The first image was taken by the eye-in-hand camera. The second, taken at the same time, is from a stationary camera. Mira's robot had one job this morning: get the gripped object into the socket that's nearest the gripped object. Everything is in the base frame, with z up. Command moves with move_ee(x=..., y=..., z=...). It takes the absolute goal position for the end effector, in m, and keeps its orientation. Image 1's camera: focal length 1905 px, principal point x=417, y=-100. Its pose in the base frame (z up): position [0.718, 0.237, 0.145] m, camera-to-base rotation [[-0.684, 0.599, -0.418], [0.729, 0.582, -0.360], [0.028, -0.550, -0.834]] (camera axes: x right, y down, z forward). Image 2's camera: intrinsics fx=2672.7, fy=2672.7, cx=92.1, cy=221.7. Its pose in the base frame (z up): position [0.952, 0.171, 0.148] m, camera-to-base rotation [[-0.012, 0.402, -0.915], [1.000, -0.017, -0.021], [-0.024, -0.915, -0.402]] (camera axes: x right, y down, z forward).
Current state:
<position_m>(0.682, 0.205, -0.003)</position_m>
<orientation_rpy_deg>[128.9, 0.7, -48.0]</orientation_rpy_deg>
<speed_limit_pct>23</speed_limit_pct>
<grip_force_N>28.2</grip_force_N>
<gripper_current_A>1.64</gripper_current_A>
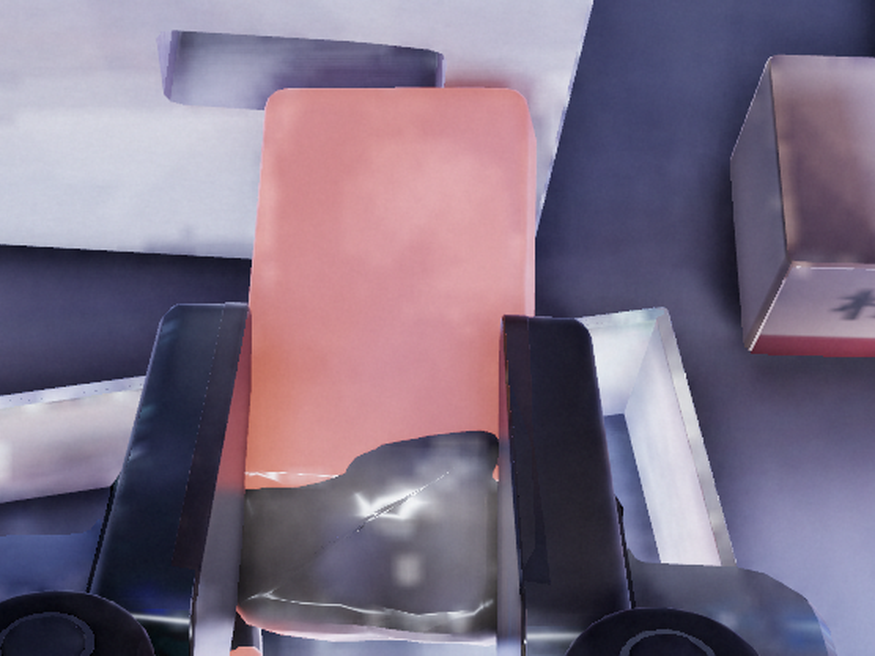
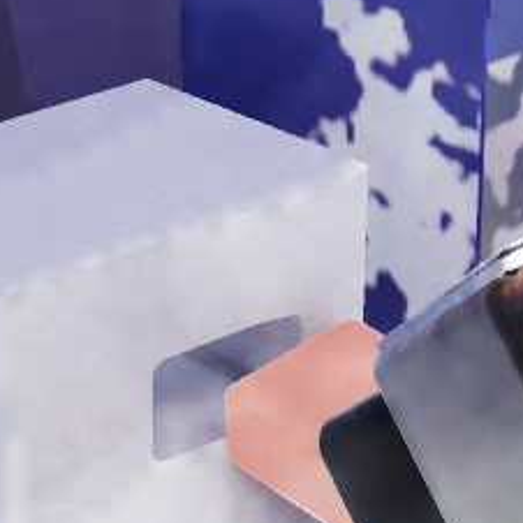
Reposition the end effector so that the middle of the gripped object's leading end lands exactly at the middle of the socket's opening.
move_ee(x=0.687, y=0.198, z=-0.001)
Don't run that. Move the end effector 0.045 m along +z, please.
move_ee(x=0.682, y=0.205, z=0.042)
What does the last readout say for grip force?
28.2 N
